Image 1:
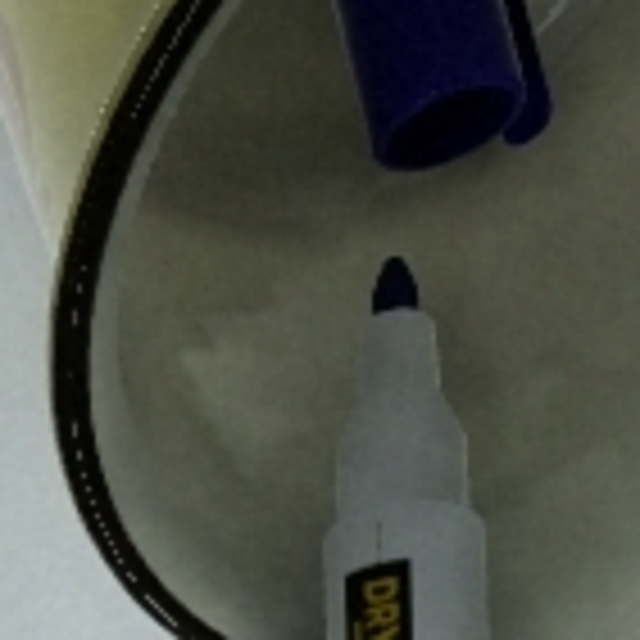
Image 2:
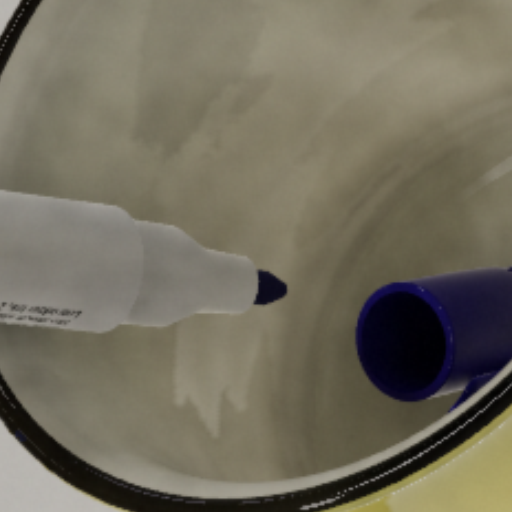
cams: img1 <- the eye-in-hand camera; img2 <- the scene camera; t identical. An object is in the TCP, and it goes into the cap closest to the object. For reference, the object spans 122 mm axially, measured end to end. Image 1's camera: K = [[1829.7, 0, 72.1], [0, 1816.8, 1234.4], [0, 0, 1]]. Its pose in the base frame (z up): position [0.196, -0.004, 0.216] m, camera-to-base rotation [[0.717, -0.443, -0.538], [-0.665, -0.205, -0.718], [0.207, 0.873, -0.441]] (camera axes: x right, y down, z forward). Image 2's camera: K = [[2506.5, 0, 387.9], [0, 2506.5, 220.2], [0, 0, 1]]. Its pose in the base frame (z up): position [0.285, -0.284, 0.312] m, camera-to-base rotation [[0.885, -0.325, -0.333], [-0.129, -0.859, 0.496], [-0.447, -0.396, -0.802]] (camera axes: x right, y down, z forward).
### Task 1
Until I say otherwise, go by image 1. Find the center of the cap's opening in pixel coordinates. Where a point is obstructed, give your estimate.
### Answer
(449, 127)
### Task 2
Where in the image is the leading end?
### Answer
(393, 257)
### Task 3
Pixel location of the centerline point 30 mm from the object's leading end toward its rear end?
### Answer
(404, 552)
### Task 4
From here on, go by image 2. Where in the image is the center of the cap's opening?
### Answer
(403, 342)
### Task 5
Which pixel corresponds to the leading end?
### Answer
(285, 290)
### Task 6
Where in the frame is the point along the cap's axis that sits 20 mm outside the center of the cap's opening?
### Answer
(310, 363)
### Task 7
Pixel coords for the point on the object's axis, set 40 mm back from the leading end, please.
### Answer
(24, 259)
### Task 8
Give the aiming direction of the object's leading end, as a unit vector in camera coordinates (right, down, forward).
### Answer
[0.72, 0.11, 0.68]
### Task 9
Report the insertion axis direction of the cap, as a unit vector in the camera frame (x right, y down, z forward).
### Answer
[0.57, -0.09, 0.81]
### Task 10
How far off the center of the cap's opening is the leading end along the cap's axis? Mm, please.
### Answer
13.3 mm
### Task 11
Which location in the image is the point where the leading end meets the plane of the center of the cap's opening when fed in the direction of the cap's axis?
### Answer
(346, 279)
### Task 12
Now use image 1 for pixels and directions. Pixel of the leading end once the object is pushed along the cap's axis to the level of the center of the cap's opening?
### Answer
(359, 122)
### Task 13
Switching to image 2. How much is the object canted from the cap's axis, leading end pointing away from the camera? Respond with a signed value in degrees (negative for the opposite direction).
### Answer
-10
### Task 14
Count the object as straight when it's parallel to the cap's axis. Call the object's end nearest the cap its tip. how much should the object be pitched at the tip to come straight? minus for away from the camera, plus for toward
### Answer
-10°
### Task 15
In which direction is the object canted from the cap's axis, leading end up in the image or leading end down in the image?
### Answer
down
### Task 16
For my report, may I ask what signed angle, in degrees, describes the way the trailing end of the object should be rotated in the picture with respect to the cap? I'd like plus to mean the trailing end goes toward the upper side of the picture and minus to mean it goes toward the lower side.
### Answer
-13°
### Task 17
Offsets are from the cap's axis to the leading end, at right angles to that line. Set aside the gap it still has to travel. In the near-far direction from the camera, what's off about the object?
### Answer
It's too far from the camera.
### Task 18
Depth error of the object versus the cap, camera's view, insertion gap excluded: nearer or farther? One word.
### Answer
farther
